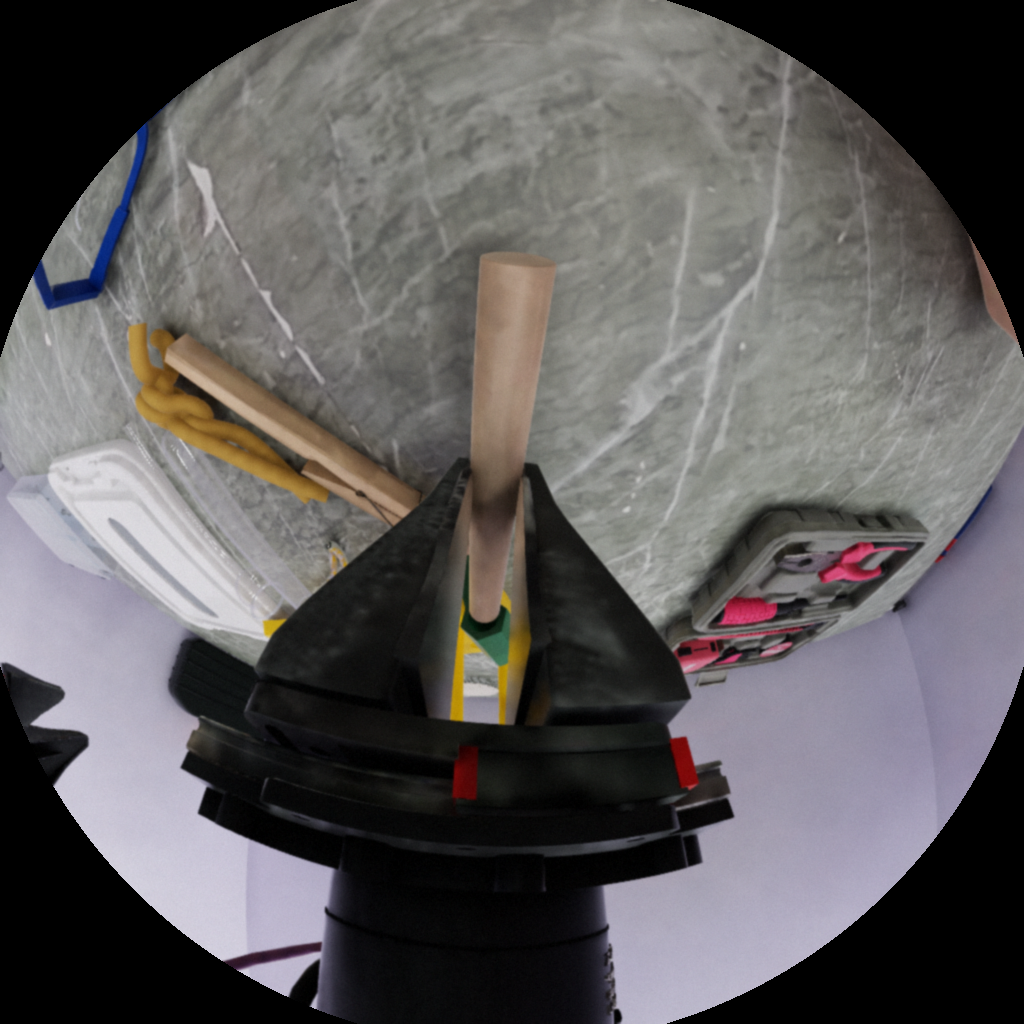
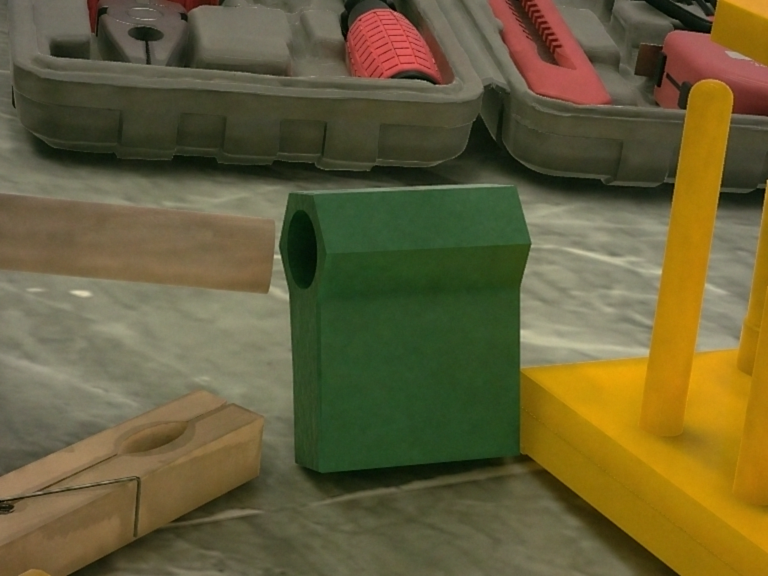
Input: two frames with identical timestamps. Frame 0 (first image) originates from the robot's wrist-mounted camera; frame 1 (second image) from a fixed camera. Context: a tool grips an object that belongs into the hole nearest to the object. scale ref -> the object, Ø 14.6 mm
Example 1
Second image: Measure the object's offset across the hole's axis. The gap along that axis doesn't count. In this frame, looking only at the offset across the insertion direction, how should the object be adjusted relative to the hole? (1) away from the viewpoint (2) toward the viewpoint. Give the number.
2
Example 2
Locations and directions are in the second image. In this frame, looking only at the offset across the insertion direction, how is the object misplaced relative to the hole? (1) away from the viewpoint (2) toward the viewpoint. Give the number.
1
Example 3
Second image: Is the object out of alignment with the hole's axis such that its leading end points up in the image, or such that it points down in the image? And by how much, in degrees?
8° down
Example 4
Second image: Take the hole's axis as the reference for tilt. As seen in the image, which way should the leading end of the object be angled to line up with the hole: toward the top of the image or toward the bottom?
top
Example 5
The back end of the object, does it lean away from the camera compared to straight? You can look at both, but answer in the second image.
Yes
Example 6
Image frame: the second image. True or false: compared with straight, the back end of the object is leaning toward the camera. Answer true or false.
false
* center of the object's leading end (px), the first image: (484, 609)
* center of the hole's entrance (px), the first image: (483, 617)
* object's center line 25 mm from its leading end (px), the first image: (486, 584)
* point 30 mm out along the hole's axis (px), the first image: (463, 589)
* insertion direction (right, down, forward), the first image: [0.22, 0.64, 0.74]
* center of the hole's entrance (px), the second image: (302, 249)
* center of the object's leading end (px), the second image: (270, 256)
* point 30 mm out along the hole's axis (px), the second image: (154, 257)
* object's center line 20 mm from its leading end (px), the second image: (167, 247)
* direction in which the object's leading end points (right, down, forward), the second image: [0.99, 0.09, 0.12]
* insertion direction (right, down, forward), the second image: [0.91, -0.05, 0.40]
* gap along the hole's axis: 5 mm
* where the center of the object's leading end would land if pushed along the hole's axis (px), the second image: (297, 255)
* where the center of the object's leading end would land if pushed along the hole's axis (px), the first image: (487, 613)
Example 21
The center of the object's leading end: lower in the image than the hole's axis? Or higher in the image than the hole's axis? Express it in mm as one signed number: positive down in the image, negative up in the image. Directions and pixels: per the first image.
-2
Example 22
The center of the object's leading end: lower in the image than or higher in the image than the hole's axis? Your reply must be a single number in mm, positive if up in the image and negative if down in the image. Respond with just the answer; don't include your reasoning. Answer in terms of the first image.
2
